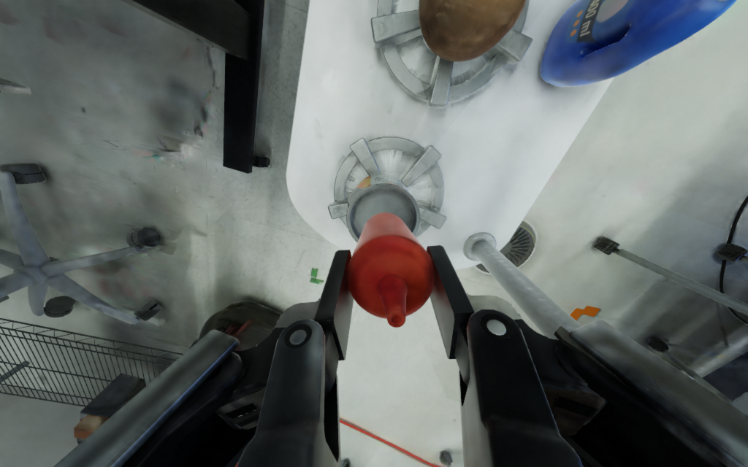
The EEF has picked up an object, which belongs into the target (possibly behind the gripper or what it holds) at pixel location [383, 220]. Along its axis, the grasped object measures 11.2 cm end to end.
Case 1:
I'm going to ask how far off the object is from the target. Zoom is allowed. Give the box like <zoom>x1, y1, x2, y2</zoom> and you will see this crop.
<zoom>150, 70, 520, 440</zoom>
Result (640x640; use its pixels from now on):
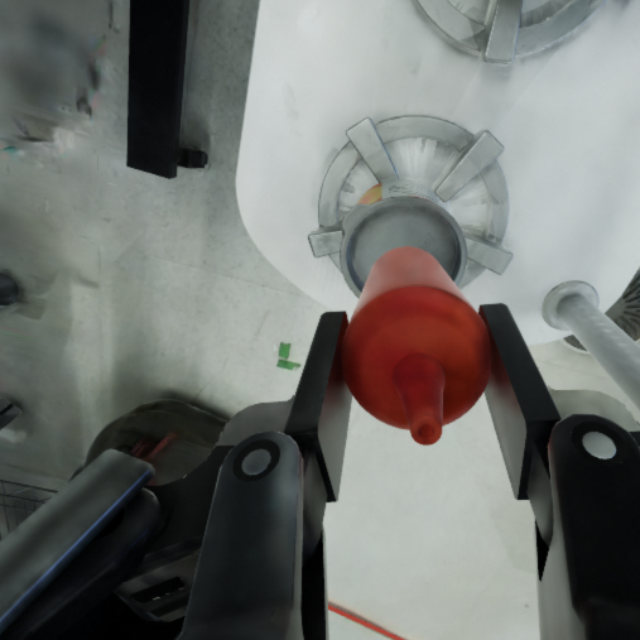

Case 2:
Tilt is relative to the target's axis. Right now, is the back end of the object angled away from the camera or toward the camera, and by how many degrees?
Toward the camera, 13 degrees

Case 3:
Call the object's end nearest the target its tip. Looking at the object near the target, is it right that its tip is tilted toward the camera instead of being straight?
No

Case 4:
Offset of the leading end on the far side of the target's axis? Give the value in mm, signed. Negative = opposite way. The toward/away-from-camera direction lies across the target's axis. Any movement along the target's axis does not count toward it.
-0.1

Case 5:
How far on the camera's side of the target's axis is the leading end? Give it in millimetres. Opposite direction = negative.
0.1
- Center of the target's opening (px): (403, 259)
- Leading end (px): (406, 284)
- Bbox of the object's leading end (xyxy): [368, 246, 444, 321]
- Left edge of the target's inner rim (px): (347, 264)
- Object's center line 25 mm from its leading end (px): (408, 297)
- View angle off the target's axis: 21°
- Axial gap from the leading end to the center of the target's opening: 30.3 mm
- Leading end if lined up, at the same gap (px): (405, 284)
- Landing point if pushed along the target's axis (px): (404, 259)
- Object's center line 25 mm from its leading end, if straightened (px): (408, 311)
